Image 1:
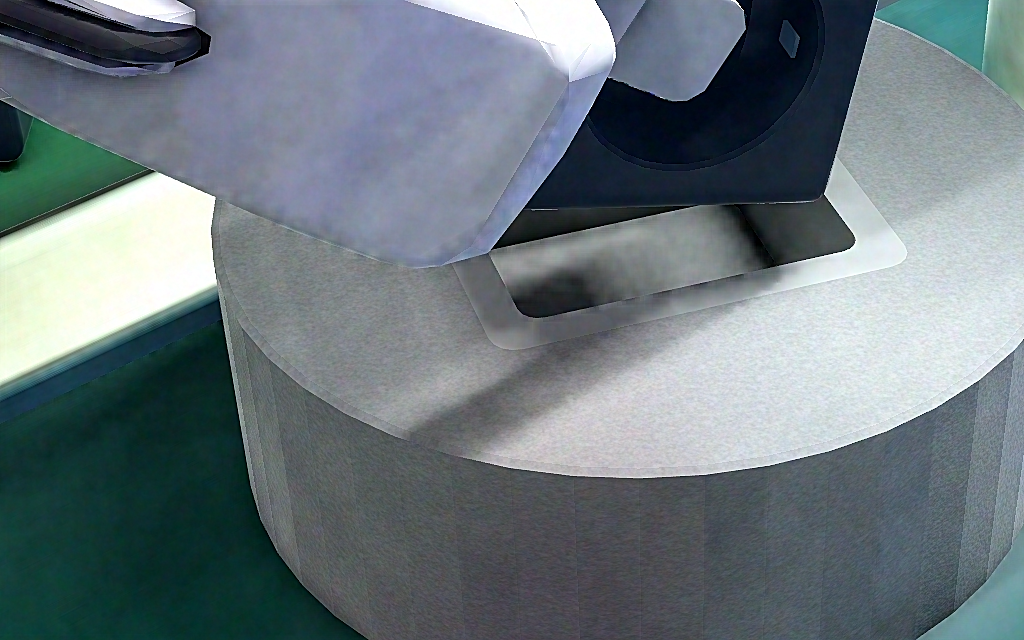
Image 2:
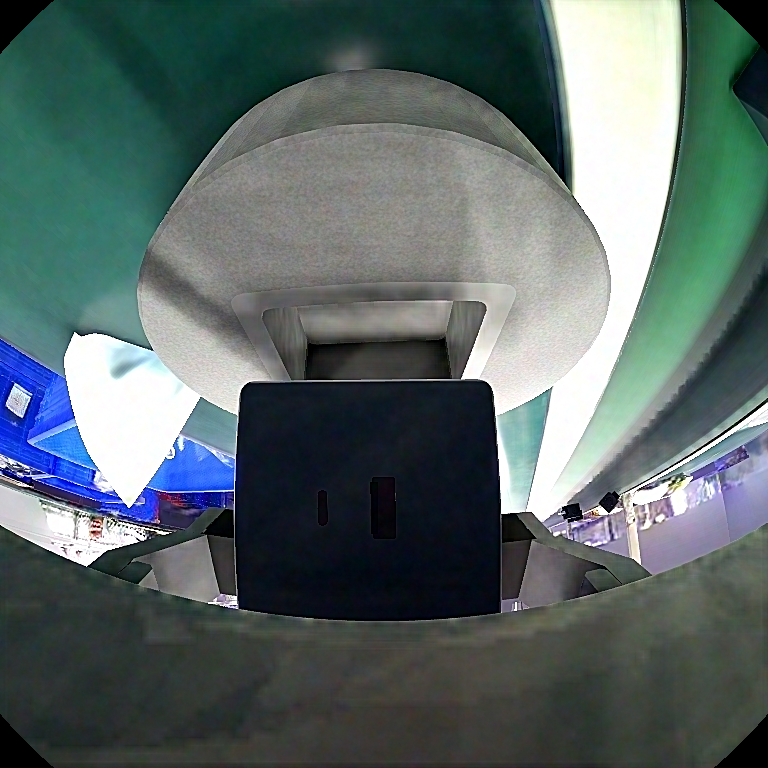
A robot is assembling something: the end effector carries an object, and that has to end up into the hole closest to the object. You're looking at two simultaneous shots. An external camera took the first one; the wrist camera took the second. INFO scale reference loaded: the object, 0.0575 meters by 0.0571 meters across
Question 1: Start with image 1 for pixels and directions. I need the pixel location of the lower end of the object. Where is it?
x=615, y=124
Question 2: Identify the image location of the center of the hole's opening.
x=636, y=187
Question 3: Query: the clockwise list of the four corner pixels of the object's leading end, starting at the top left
x=425, y=45, x=711, y=43, x=818, y=209, x=503, y=218
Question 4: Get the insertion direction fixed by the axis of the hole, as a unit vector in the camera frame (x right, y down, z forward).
[0.05, 0.79, 0.62]
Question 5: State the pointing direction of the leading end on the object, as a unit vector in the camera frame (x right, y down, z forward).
[-0.14, 0.80, 0.58]
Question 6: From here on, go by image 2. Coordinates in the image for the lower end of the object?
x=367, y=404
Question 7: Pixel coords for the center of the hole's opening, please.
x=376, y=363
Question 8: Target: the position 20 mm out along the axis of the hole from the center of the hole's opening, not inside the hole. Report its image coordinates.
x=378, y=421
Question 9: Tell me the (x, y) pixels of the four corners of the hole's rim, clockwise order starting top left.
x=257, y=308, x=490, y=300, x=452, y=400, x=304, y=405
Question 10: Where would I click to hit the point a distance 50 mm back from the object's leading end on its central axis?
x=369, y=578
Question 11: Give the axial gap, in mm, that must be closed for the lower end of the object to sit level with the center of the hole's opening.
16 mm
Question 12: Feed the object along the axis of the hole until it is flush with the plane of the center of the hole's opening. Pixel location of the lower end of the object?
x=366, y=356
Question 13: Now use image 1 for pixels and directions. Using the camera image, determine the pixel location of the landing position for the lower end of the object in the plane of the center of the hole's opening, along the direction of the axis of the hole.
x=617, y=201
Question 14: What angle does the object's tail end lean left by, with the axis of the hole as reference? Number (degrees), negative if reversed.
-11
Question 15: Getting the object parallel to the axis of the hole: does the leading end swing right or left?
right
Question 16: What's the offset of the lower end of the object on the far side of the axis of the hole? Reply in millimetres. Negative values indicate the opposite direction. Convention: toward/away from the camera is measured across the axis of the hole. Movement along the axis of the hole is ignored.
-4
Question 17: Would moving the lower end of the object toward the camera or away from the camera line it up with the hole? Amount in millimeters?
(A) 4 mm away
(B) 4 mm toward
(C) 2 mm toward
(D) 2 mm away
A
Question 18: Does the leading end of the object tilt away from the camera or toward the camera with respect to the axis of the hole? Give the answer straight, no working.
toward
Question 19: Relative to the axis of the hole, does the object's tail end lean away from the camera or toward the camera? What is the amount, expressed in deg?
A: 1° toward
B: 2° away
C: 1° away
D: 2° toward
B
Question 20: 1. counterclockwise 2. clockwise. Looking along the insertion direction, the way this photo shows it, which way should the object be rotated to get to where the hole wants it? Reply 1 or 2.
1
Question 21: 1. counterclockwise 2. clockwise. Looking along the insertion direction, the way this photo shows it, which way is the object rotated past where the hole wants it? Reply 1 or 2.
2
